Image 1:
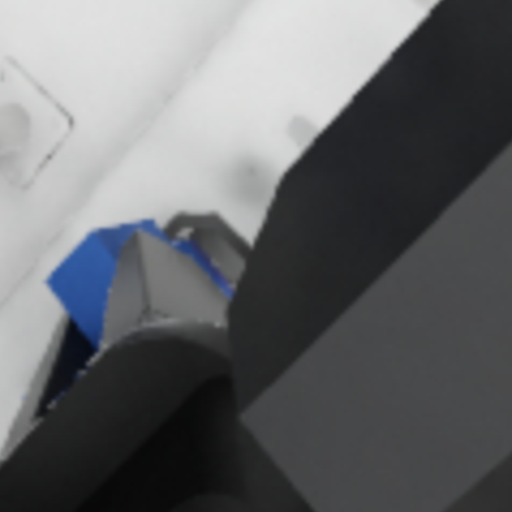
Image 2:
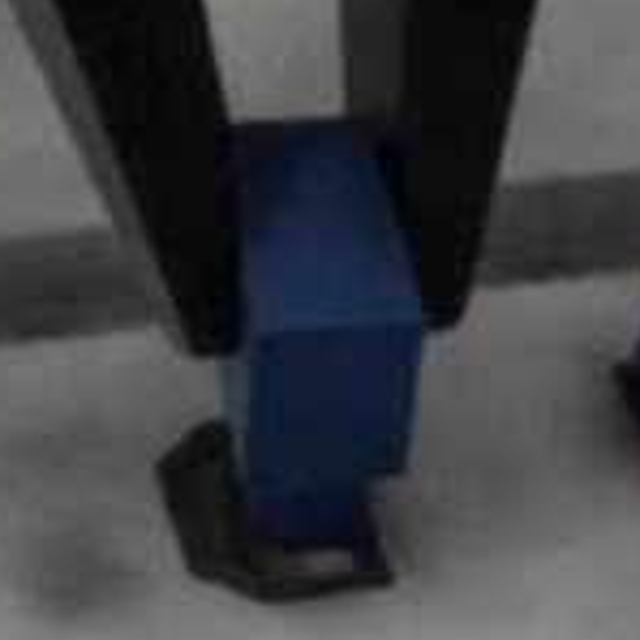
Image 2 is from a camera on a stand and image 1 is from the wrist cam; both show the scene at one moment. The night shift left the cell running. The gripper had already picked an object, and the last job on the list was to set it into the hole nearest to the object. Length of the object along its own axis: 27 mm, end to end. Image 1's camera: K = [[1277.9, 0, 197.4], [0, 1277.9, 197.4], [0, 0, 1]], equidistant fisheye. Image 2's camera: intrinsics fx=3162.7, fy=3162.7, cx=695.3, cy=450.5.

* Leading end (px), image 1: (202, 284)
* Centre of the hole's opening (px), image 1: (219, 273)
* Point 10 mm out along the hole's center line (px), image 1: (196, 291)
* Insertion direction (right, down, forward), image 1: [0.37, -0.22, 0.90]
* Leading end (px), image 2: (291, 470)
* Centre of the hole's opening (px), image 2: (267, 505)
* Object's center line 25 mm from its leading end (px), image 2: (312, 236)
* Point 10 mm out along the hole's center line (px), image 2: (268, 401)
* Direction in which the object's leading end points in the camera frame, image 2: [-0.15, 0.67, 0.73]
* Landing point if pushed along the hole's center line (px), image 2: (290, 506)
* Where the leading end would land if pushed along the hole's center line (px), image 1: (210, 278)

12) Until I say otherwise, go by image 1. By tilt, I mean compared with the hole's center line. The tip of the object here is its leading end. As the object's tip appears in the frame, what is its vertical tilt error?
Tip tilted down

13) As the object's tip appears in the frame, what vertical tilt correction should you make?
Tip tilted up

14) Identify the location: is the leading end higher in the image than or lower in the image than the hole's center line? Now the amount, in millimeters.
Lower, 1.0 mm

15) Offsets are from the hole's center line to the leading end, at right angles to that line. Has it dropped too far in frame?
Yes

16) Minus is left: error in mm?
-1.5 mm

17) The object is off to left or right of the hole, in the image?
Left
